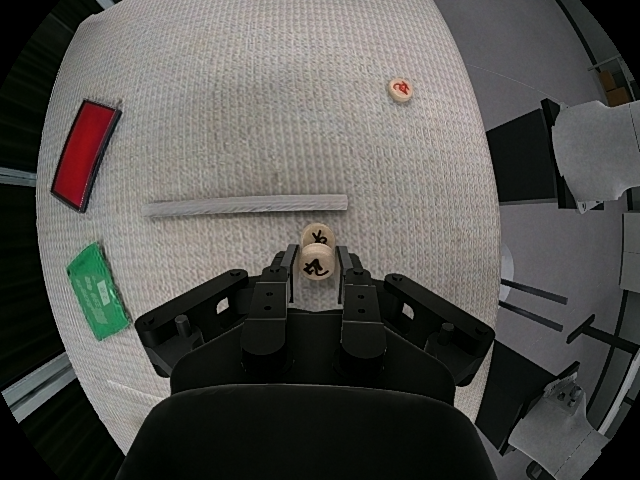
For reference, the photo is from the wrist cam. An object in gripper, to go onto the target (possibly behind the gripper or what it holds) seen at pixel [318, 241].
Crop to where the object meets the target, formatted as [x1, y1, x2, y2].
[260, 190, 360, 290]
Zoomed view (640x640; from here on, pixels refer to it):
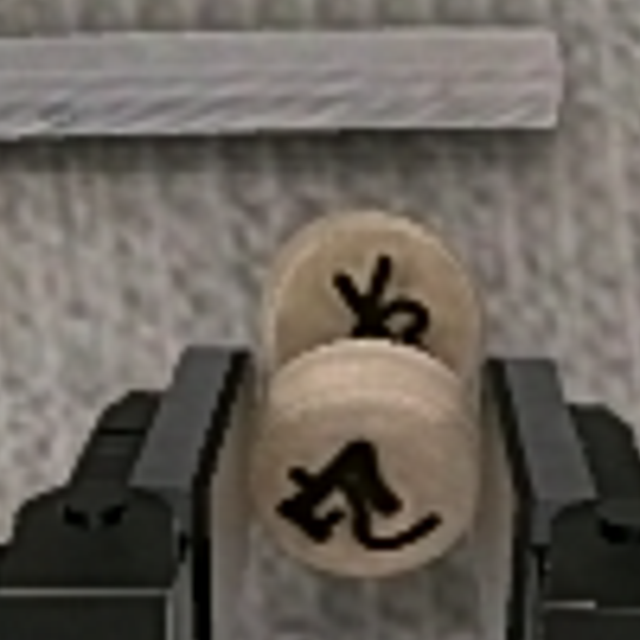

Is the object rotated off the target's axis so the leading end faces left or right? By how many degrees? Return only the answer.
4° right

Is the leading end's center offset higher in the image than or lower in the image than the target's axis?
Lower

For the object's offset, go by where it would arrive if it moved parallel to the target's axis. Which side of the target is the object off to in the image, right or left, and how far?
Left, 2 mm

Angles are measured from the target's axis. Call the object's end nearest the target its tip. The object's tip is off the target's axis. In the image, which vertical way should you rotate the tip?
Down

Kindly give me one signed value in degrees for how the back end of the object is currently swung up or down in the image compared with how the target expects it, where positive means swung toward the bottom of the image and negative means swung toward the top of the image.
+28°

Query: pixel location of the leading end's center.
(366, 428)

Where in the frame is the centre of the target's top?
(376, 329)

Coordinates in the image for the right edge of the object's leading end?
(478, 432)

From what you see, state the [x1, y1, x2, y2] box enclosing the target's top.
[270, 224, 479, 432]

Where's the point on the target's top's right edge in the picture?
(482, 328)

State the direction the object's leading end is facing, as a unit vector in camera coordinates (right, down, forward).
[0.00, -0.53, 0.85]

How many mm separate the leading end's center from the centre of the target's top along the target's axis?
Can't tell exactly when looking along the axis: roughly 6 to 24 mm. A look from the side would settle it.

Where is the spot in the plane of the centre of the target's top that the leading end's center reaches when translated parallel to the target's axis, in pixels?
(360, 417)
